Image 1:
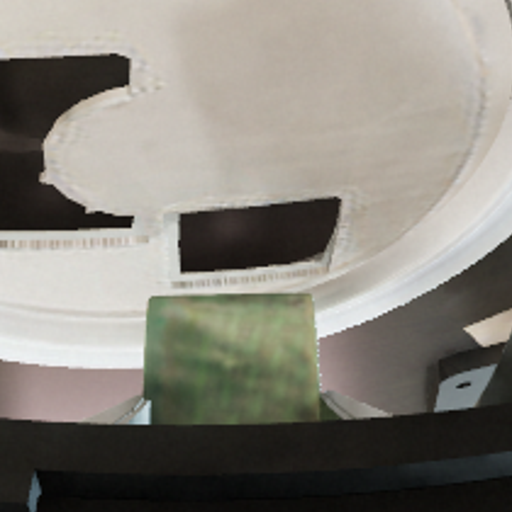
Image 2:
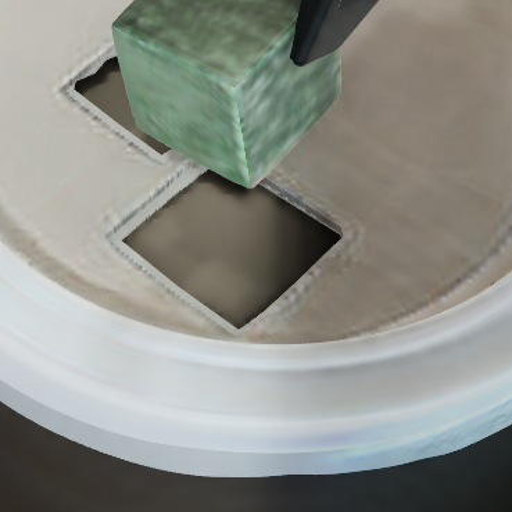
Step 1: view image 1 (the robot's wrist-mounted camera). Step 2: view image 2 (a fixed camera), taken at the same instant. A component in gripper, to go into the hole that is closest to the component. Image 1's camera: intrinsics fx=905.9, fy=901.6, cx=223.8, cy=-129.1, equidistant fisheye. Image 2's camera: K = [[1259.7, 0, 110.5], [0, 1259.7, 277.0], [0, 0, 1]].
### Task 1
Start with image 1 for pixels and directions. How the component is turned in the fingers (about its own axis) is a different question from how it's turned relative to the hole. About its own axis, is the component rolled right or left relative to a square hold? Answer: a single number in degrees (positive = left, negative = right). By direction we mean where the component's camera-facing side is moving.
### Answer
1
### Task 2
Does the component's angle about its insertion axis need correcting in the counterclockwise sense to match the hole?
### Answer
No.
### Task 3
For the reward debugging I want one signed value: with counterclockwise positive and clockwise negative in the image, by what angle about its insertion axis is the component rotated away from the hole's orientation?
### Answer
2°
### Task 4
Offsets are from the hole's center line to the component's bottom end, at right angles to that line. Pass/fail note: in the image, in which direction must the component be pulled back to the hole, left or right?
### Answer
Right
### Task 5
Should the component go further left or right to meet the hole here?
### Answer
right
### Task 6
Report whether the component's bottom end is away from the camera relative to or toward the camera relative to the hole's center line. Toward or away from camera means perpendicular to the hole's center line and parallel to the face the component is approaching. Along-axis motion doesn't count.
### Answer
Toward
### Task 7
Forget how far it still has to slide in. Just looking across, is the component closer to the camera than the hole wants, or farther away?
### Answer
closer
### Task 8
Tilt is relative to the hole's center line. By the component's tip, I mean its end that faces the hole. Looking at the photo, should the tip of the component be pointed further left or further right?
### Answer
It should be pointed further left.
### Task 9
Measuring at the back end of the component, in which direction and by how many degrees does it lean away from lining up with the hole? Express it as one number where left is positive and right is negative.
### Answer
+6°
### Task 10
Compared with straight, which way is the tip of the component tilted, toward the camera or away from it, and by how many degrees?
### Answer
Toward the camera, 5°
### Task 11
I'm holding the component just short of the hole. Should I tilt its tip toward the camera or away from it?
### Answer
Away from the camera.
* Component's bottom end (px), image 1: (232, 318)
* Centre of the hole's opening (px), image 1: (253, 246)
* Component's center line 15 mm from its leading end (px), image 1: (233, 391)
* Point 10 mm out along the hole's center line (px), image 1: (260, 287)
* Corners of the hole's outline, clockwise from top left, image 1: (162, 213), (345, 194), (331, 273), (172, 290)
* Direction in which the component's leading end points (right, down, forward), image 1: [-0.01, -0.67, 0.74]
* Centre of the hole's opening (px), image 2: (224, 235)
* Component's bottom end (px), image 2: (238, 112)
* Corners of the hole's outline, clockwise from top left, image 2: (101, 238), (212, 141), (348, 231), (238, 339)
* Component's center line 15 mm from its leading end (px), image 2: (230, 59)
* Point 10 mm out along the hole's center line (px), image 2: (225, 205)
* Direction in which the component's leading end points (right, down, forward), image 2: [0.19, 0.56, 0.81]
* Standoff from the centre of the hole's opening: 0.0222 m
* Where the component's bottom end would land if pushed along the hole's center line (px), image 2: (235, 183)
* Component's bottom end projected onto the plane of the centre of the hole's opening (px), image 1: (219, 222)
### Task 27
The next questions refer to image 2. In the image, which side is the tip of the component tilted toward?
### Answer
Right
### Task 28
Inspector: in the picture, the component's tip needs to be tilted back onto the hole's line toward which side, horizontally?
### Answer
Left
